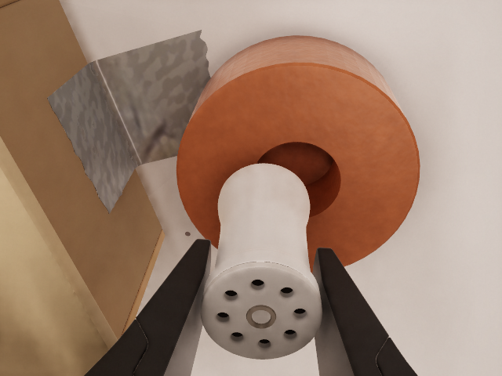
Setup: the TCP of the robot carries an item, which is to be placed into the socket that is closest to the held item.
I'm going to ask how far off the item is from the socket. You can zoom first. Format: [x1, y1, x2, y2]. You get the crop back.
[100, 96, 380, 376]
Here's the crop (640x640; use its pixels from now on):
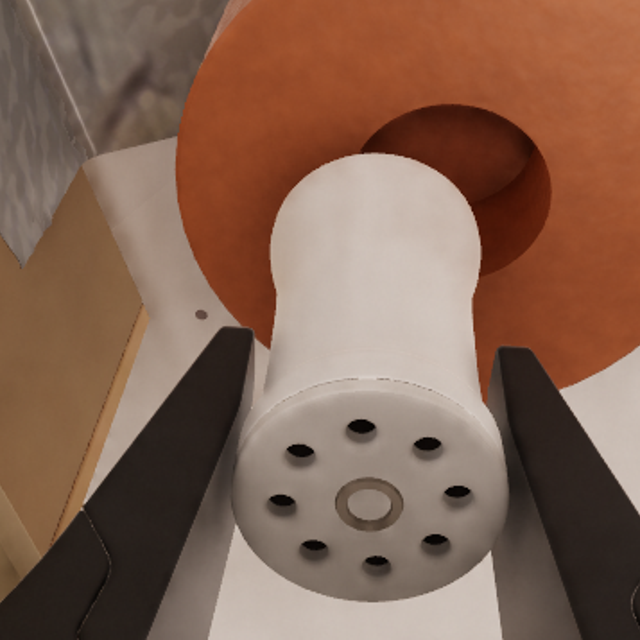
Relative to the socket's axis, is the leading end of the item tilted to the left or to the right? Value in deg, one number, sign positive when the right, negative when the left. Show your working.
Leading end at (375, 242)
50 mm back along its center line: (370, 469)
If it were straight, that would be at (356, 480)
The difference has a component of 13.4 px to the right
At about 9.13 px/mm, that's 13.4 / 9.13 = 1.5 mm
Its rear end leans asin(1.5 / 50) = 2° that way, so its leading end points to the left
So: -2
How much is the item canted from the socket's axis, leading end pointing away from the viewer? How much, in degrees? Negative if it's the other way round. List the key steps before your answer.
Leading end at (375, 242)
50 mm back along its center line: (370, 469)
If it were straight, that would be at (356, 480)
The difference has a component of 11.2 px toward the viewer
At about 6.85 px/mm, that's 11.2 / 6.85 = 1.6 mm
Its rear end leans asin(1.6 / 50) = 2° that way, so its leading end points away from the viewer
So: 2
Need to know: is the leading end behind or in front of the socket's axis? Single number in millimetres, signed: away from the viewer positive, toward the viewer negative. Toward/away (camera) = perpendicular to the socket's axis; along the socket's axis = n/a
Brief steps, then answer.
Leading end at (375, 242), socket at (448, 196)
Gap along the axis ≈ 13.5 mm
Pushed straight in, it lands at (379, 197)
Its miss has a component of 2.0 px away from the viewer
Scale that way ≈ 5.55 px/mm
Offset = 2.0 / 5.55 = 0.4 mm
So: 0.4
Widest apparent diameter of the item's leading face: 205 px
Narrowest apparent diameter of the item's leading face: 177 px
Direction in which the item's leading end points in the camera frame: [0.03, -0.47, 0.88]
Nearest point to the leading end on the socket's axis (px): (449, 241)
